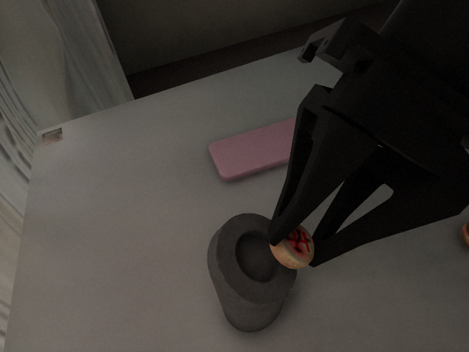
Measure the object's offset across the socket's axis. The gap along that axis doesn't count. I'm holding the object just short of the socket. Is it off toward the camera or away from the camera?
It's off away from the camera.
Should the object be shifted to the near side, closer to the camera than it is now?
Yes
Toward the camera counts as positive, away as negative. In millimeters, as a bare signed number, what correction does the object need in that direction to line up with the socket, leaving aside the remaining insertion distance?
11.7
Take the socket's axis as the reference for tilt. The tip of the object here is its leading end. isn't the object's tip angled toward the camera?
yes
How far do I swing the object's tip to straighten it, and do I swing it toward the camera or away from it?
6°, away from the camera
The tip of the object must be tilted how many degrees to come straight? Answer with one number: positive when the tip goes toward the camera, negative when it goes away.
-6°
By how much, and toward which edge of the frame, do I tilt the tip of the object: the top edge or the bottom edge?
5° toward the top edge
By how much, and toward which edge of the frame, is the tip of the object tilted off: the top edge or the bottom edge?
5° toward the bottom edge
